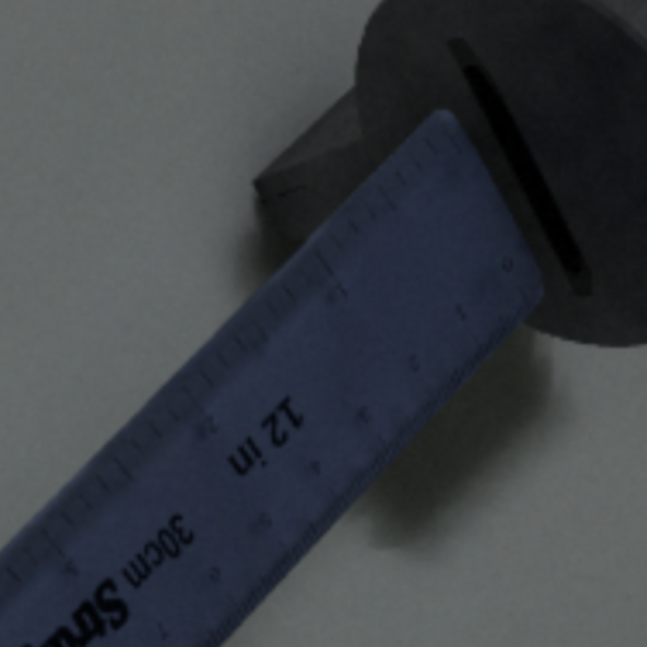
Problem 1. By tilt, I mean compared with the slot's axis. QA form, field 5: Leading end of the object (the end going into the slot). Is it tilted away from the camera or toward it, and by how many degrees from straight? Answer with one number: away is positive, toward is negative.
5°
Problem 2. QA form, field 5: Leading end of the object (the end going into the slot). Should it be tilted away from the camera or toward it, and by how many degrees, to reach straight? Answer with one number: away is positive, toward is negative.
-5°
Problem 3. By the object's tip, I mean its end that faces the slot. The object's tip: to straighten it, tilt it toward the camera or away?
Toward, by 5°.
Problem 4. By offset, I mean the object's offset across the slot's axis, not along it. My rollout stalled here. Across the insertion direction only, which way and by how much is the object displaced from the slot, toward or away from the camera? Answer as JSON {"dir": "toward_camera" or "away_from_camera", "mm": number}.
{"dir": "away_from_camera", "mm": 2}
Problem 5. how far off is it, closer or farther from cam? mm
farther, 2 mm
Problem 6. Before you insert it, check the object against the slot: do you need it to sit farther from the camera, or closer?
Closer
